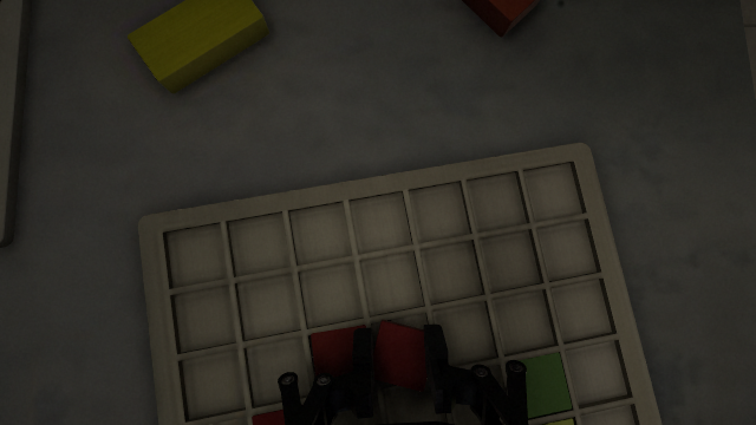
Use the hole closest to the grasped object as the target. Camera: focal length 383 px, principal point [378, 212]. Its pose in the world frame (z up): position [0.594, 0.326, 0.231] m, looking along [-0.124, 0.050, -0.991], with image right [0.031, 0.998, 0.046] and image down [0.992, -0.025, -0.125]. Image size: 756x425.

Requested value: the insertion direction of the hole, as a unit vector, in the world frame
[0.00, 0.00, -1.00]
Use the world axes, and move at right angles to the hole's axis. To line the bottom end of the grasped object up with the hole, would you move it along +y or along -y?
+y
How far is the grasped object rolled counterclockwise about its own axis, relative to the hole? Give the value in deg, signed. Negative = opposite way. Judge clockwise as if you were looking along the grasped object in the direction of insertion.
-25
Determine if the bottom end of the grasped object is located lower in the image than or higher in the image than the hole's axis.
Lower
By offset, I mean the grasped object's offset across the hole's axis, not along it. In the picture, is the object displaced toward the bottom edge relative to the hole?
Yes
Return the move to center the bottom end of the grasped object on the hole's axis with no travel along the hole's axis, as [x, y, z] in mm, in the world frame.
[-2.2, 1.5, 0.0]
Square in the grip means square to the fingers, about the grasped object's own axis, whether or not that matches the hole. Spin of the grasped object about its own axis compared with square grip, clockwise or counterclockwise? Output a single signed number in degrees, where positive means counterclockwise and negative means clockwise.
-17
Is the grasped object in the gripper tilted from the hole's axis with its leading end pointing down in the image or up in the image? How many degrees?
Up, 5°
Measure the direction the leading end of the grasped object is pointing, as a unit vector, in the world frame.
[-0.08, 0.05, -1.00]
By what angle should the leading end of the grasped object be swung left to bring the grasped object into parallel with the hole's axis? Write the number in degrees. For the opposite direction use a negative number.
3
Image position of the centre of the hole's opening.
[404, 346]
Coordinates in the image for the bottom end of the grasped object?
[401, 353]
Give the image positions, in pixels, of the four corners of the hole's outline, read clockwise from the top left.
[370, 323], [426, 312], [438, 370], [380, 382]
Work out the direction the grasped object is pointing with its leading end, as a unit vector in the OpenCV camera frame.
[0.00, 0.04, 1.00]
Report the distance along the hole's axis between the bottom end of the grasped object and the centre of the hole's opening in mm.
Hard to tell when looking along the axis: about 0 to 8 mm. A side view would help.
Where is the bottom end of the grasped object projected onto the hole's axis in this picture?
[404, 348]
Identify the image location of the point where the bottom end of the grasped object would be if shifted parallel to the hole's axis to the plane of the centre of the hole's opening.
[401, 352]
